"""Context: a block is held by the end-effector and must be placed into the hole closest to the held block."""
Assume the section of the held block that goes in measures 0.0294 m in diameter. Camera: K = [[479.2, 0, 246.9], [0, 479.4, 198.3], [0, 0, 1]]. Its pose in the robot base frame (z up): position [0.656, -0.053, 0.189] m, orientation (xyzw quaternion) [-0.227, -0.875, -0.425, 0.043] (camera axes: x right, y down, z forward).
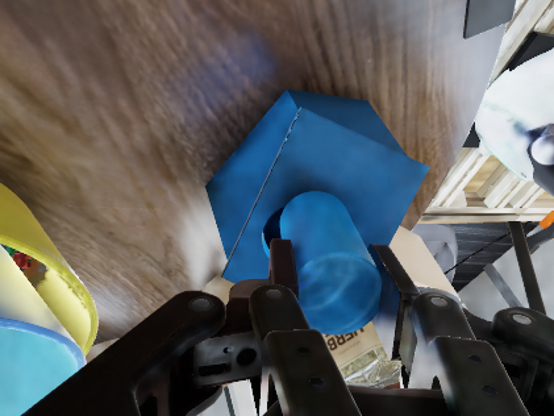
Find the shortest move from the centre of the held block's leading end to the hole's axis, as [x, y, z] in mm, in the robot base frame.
[9.8, 2.9, 2.9]

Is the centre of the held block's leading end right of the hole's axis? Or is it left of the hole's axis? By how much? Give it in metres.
Right, 0.0069 m

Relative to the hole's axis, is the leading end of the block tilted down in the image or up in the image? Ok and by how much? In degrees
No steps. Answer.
Up, 11 degrees

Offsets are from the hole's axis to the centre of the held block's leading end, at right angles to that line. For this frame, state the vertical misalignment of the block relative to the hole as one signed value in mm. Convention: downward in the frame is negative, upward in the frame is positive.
+8.0 mm

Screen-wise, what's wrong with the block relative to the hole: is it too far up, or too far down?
It's too far up on the screen.

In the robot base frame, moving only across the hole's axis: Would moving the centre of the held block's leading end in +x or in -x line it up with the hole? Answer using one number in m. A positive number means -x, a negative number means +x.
-0.0098

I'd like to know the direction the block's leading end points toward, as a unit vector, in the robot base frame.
[-0.04, 0.55, -0.83]

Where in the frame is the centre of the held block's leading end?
(314, 223)

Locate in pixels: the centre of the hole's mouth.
(297, 238)

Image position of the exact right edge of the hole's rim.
(332, 239)

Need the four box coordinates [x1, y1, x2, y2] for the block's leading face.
[279, 190, 348, 254]

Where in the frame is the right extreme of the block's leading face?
(348, 223)

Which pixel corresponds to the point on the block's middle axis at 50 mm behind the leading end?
(331, 279)

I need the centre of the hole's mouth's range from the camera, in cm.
21.4 cm

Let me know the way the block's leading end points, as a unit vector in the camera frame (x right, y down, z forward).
[0.01, -0.32, 0.95]

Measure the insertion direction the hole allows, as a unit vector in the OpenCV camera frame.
[0.06, -0.14, 0.99]

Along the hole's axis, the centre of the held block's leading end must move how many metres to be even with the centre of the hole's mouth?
Can't tell exactly when looking along the axis: about 0.0000 to 0.0190 m. A look from the side would settle it.

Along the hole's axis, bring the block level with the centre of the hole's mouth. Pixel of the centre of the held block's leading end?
(313, 220)
